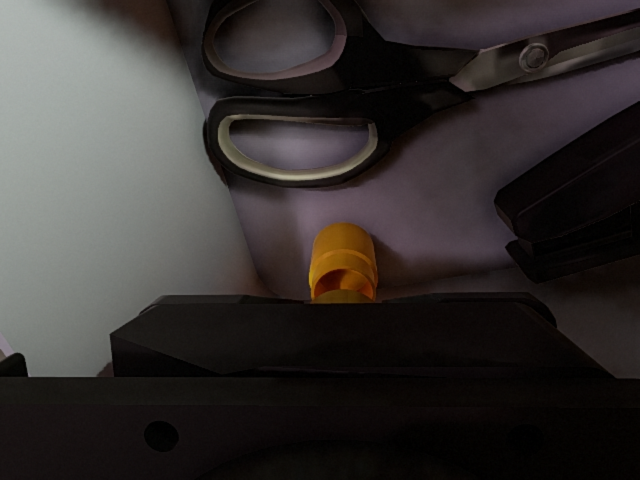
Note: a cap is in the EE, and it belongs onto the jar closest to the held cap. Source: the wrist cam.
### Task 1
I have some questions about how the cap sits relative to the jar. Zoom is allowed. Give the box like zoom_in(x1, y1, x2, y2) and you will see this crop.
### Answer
zoom_in(250, 220, 430, 400)
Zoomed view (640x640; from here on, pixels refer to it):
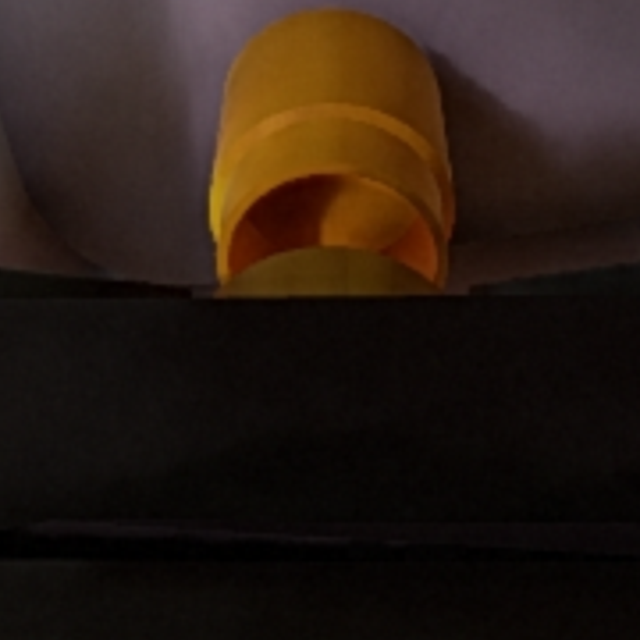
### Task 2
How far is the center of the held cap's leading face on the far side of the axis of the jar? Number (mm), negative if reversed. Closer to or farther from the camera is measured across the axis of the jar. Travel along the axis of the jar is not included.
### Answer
0.4
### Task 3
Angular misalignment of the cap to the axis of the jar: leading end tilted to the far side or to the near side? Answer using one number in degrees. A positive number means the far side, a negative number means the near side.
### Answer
9
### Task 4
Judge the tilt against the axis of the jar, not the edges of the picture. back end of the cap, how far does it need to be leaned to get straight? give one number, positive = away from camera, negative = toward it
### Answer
+9°
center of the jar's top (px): [331, 262]
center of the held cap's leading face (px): [330, 384]
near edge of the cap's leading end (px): [330, 245]
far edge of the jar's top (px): [331, 356]
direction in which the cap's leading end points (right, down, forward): [0.05, -0.31, 0.95]
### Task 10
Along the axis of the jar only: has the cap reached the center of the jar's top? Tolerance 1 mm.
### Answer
no
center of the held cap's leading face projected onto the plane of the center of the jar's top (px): [330, 265]
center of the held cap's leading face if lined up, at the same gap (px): [331, 381]
